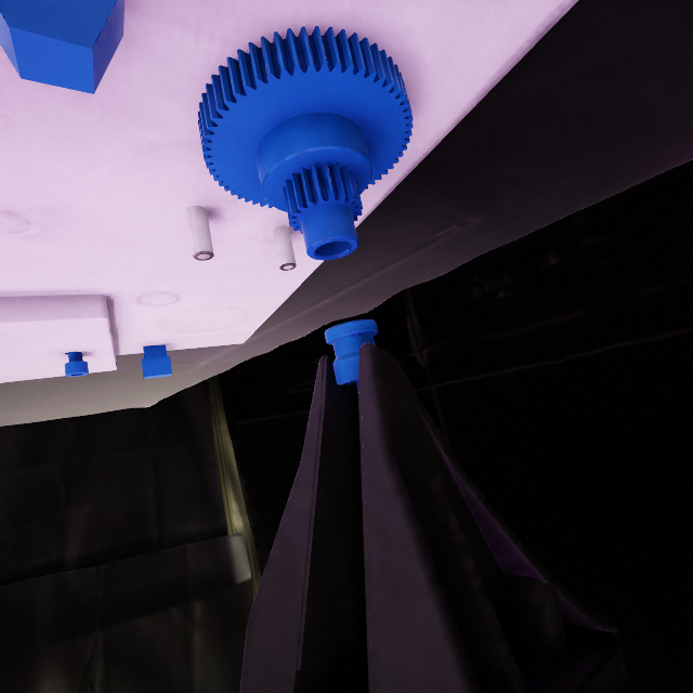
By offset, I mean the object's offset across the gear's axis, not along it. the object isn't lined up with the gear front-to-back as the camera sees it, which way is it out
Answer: forward, toward the camera
